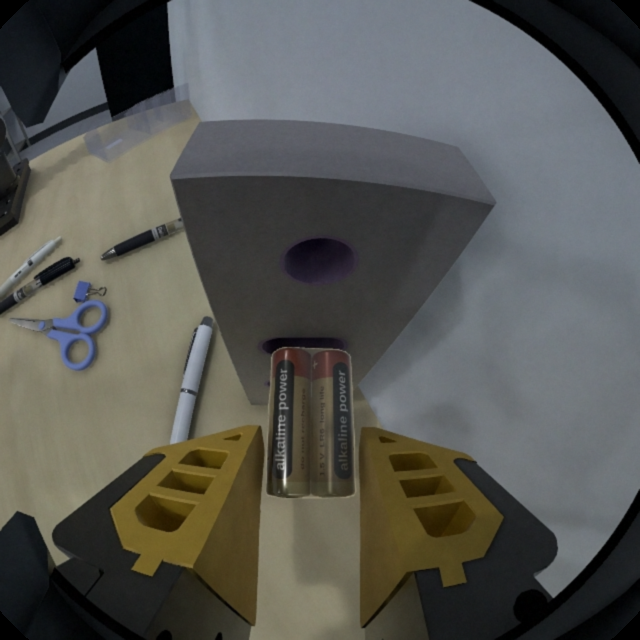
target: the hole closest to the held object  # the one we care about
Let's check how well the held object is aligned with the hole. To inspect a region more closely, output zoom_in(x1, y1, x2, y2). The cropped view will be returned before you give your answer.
zoom_in(150, 250, 400, 500)
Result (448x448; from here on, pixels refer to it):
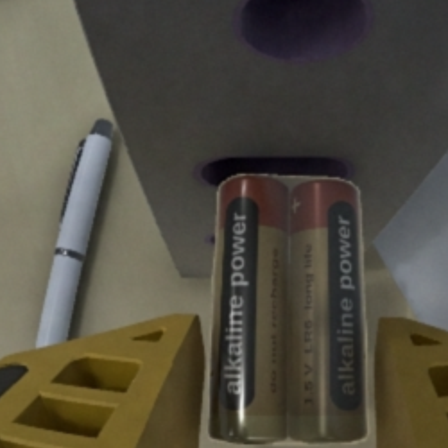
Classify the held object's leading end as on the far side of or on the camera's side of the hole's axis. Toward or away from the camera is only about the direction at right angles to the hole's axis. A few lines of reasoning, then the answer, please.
Leading end at (290, 183), hole at (274, 174)
Gap along the axis ≈ 3.8 mm
Pushed straight in, it lands at (289, 166)
Its miss has a component of 6.8 px towards the camera
Scale that way ≈ 1.92 px/mm
Offset = 6.8 / 1.92 = 3.5 mm
Final answer: Camera's side
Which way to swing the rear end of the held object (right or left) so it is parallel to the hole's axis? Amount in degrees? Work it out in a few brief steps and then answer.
Leading end at (290, 183)
50 mm back along its center line: (289, 440)
If it were straight, that would be at (305, 440)
The difference has a component of 16.5 px left
At about 5.67 px/mm, that's 16.5 / 5.67 = 2.9 mm
Its rear end leans asin(2.9 / 50) = 3° that way, so its leading end points right
Final answer: 3 degrees right
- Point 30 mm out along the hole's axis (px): (281, 317)
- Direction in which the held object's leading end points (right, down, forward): [0.00, -0.87, 0.49]
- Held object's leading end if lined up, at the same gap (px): (275, 190)
